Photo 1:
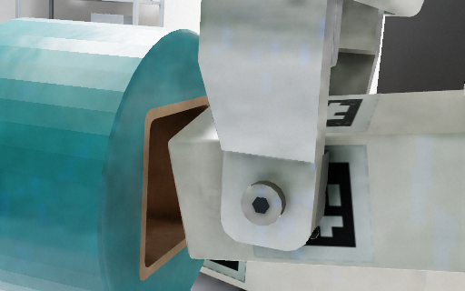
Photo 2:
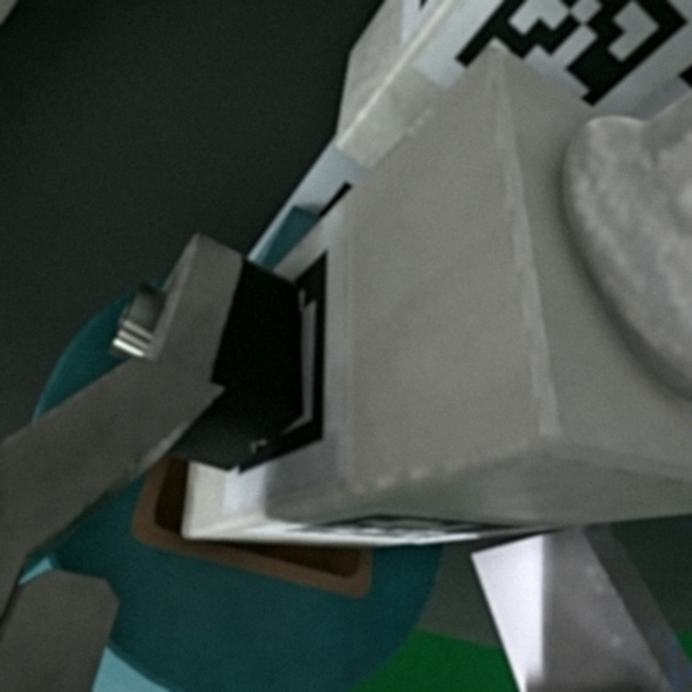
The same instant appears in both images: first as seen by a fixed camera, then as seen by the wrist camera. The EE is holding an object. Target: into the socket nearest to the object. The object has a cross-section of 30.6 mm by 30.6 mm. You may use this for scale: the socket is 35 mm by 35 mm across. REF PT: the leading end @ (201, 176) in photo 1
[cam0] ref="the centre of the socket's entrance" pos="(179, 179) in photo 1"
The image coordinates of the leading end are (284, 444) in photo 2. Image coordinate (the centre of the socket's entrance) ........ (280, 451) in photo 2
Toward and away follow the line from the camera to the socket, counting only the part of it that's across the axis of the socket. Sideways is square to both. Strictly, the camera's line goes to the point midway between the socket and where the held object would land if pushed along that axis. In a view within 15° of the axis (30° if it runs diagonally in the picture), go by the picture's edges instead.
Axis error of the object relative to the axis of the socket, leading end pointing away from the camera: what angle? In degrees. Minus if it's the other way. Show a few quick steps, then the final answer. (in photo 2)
If it were straight, the object would be seen about 34° from end-on
It's seen about 29° from end-on
Its tail end leans 34 - 29 = 5° nearer to the camera, so its leading end points further from the camera
Answer: 5
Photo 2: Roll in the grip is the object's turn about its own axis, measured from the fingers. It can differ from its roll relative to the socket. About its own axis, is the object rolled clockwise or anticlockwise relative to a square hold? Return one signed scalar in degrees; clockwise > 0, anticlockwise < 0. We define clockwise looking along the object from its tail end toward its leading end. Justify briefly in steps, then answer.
Across its leading end, its midline runs from (279, 543) to (288, 358)
Square in the fingers, that would run from (261, 540) to (303, 363)
So it's rolled about 11° anticlockwise
Answer: -11
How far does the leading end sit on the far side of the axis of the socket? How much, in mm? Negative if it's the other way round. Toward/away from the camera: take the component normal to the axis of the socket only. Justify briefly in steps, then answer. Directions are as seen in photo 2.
Photo 2: leading end at (284, 444), socket at (280, 451)
Photo 1: leading end at (201, 176), socket at (179, 179)
Let g be the gap along the axis, d the offset away from photo 2's camera, and s the offset downward in photo 2
s ≈ -0.4 mm
In photo 2 it looks 1.1 mm out along the axis: 0.55 g + 0.83 d = 1.1
In photo 1 it looks 5.3 mm out along the axis: 0.92 g - 0.14 d - 0.36 s = 5.3
Solving: g = 5.3 mm, d = -2.2 mm
Answer: -2.2
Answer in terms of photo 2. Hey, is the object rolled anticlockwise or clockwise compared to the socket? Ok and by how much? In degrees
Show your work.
Across its leading end, its midline runs from (279, 543) to (288, 358)
Matched to the socket, that would run from (261, 540) to (303, 363)
So it's rolled about 11° anticlockwise
Answer: Anticlockwise, 11 degrees
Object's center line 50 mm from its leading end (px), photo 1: (409, 175)
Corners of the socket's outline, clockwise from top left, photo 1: (150, 120), (208, 103), (201, 225), (144, 270)
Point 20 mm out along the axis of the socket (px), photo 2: (342, 404)
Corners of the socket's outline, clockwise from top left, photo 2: (208, 331), (371, 399), (357, 581), (149, 526)
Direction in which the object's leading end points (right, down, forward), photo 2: [-0.53, 0.34, 0.78]
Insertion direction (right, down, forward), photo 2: [-0.53, 0.47, 0.70]
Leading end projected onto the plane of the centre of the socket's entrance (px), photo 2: (269, 455)
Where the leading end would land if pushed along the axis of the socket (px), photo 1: (182, 173)
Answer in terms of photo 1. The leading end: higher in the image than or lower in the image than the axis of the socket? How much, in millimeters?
Higher, 1.8 mm
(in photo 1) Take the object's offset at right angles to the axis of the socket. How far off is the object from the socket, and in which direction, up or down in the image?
1.8 mm up
